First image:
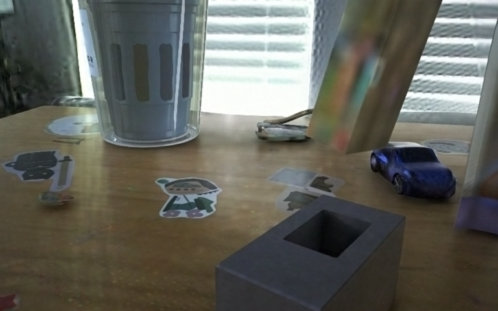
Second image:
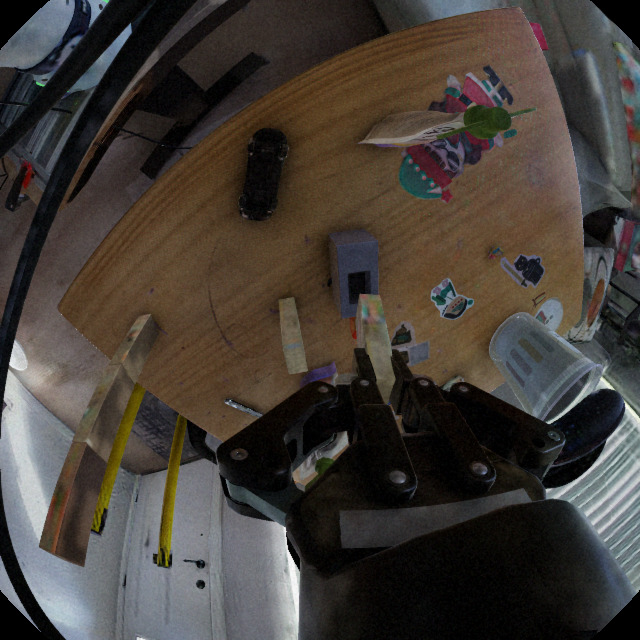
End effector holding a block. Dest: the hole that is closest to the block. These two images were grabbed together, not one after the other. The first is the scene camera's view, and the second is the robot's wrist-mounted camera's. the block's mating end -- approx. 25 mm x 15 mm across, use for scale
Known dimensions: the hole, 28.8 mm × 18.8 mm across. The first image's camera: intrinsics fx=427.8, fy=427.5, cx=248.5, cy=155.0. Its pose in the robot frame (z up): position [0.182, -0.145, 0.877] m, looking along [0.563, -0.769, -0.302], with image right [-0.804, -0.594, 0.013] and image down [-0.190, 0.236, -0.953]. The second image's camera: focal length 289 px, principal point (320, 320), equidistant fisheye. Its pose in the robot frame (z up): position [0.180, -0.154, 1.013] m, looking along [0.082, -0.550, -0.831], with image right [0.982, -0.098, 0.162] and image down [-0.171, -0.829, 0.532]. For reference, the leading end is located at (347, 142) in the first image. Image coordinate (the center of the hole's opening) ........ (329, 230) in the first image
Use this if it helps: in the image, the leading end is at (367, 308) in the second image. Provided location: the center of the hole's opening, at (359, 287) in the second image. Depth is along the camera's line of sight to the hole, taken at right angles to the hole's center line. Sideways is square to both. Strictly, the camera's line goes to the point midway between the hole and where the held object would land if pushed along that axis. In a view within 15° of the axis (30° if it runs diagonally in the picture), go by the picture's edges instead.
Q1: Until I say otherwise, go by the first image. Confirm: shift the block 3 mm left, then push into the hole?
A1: No. Tilt the block's back end 13 deg left, pivoting on its leading end. Roll it 8 deg counterclockwise, as seen from its back end. Then make that move, and guide it straight in.
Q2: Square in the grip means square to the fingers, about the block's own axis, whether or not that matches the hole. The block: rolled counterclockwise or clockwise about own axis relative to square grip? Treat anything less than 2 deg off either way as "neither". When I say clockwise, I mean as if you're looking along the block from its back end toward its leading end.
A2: neither
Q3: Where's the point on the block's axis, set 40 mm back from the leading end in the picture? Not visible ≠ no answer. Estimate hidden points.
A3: (392, 8)
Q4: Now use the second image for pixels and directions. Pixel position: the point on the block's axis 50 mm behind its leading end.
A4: (374, 358)
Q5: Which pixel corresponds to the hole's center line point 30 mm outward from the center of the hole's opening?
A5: (371, 305)
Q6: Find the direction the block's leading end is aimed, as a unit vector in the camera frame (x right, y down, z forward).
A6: [0.03, -0.64, 0.77]
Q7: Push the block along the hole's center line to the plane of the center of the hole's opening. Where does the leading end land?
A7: (356, 289)
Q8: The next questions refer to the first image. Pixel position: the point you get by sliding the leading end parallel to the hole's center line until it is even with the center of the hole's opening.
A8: (339, 232)
